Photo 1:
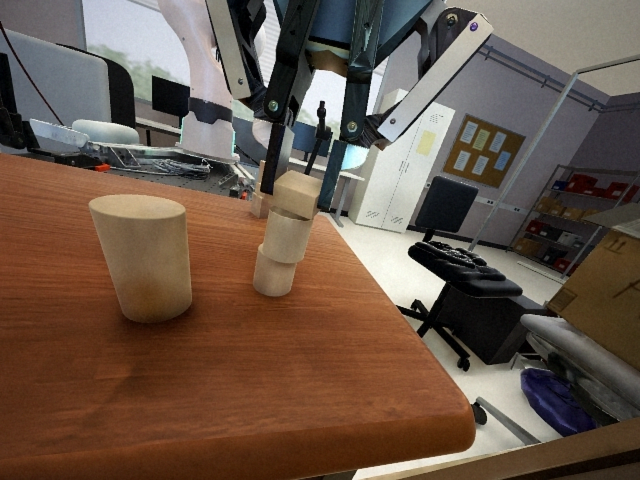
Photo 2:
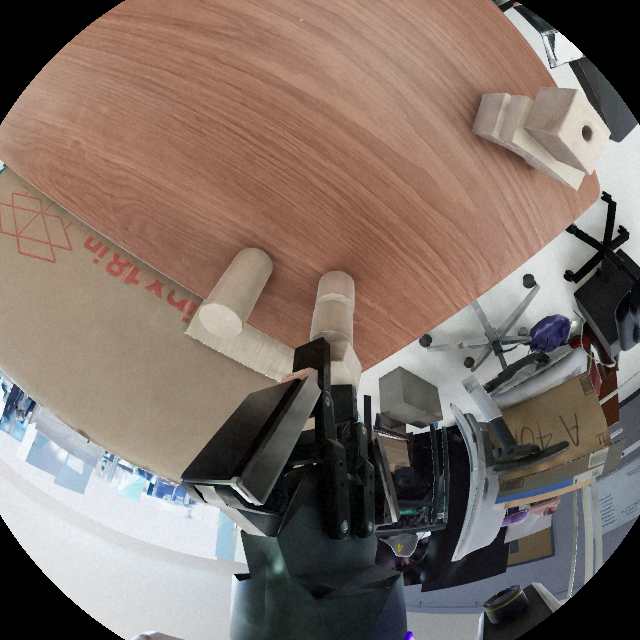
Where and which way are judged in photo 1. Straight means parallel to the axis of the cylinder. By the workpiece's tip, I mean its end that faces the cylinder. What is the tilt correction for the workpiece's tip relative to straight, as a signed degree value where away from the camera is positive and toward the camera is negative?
-14°
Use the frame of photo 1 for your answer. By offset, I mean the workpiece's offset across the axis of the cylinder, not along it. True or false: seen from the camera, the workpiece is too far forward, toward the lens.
False
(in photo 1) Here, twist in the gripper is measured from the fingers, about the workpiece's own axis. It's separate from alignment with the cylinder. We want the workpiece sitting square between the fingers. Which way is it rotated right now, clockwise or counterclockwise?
Right now it's rotated clockwise, by 10°.
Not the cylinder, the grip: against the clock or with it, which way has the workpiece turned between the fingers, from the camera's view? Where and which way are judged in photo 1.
with
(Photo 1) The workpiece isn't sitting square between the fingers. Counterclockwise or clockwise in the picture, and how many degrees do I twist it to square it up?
Counterclockwise, 10°
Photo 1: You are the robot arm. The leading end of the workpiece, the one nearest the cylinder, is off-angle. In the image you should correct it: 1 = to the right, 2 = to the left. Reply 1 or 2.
2
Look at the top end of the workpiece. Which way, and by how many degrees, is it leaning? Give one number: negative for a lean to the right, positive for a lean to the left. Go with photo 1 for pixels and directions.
+3°
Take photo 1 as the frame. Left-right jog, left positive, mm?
2.6 mm
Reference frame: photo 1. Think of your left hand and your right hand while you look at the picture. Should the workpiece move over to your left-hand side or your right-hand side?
It should move over to the left-hand side.
